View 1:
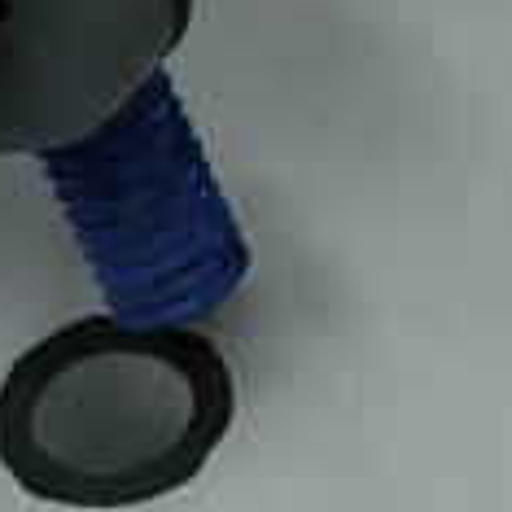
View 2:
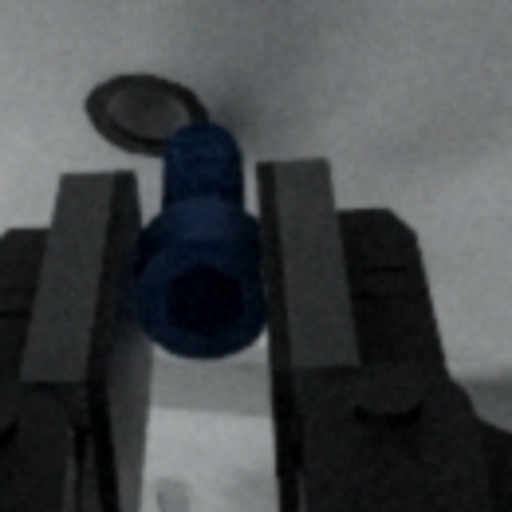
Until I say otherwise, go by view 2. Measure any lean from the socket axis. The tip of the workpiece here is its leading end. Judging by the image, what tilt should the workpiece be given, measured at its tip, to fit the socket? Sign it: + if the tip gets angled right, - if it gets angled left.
4.2°
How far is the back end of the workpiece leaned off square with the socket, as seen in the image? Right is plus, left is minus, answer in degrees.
4.2°
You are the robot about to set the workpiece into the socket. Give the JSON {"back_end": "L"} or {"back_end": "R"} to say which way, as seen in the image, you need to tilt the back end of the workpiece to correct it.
{"back_end": "L"}
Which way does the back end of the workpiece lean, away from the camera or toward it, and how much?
Toward the camera, 23.2 degrees.
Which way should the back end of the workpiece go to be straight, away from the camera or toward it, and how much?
Away from the camera, 23.2 degrees.
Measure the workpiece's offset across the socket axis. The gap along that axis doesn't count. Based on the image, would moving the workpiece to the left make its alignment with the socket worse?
No
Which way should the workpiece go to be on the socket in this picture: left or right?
left
